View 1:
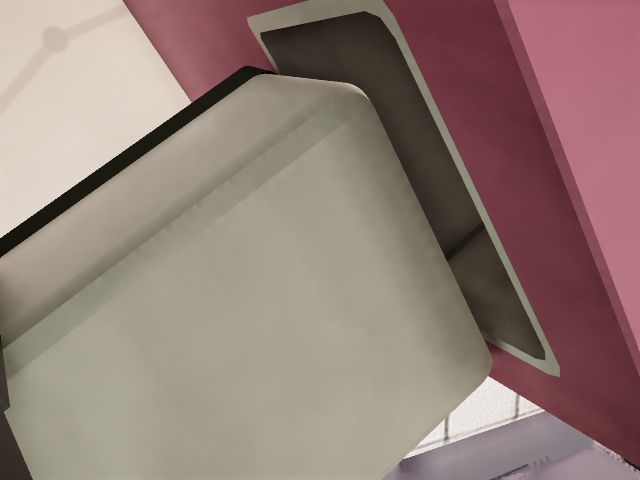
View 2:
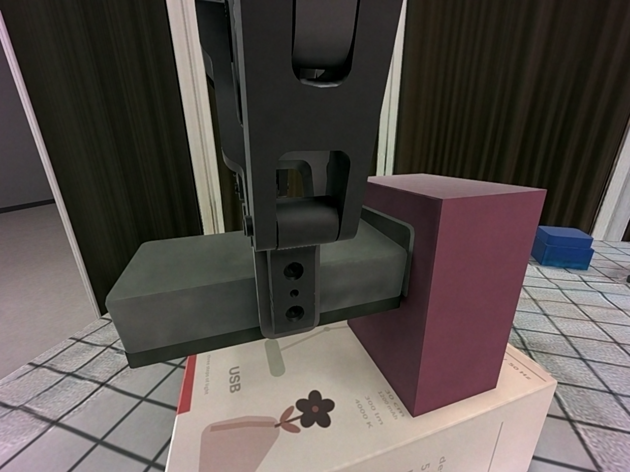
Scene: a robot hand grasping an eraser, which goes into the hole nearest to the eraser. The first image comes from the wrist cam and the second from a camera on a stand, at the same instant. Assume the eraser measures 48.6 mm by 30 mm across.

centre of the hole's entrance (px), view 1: (400, 193)
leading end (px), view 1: (378, 212)
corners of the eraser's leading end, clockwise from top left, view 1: (254, 59), (368, 76), (503, 365), (384, 289)
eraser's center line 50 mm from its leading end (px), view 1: (78, 459)
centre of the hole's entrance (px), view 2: (378, 243)
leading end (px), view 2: (378, 257)
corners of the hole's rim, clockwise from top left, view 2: (358, 205), (411, 228), (404, 292), (356, 254)
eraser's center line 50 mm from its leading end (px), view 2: (284, 273)
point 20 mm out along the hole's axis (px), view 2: (343, 248)
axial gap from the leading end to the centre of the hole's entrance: 1.4 mm
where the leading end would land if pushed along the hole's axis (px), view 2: (381, 257)
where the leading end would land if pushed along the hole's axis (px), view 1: (386, 206)
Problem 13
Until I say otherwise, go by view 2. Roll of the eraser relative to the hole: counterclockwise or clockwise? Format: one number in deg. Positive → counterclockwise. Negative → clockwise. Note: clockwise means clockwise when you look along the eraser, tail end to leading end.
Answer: -5
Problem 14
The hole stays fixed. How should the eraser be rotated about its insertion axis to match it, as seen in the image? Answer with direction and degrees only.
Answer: counterclockwise 5 degrees
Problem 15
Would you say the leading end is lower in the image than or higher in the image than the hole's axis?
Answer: lower
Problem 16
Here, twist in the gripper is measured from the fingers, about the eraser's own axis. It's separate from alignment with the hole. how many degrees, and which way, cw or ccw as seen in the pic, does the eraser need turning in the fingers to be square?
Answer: 2° ccw
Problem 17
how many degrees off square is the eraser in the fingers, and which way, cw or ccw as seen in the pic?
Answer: 2° cw
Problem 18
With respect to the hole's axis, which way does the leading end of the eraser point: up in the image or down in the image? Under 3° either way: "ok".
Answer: ok
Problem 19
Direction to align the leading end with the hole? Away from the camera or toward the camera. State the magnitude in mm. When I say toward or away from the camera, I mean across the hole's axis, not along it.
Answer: away, 0.6 mm
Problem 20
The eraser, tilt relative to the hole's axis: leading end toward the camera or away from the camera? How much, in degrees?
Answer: toward, 1°
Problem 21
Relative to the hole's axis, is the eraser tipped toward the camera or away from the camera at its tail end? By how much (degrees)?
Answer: away, 1°
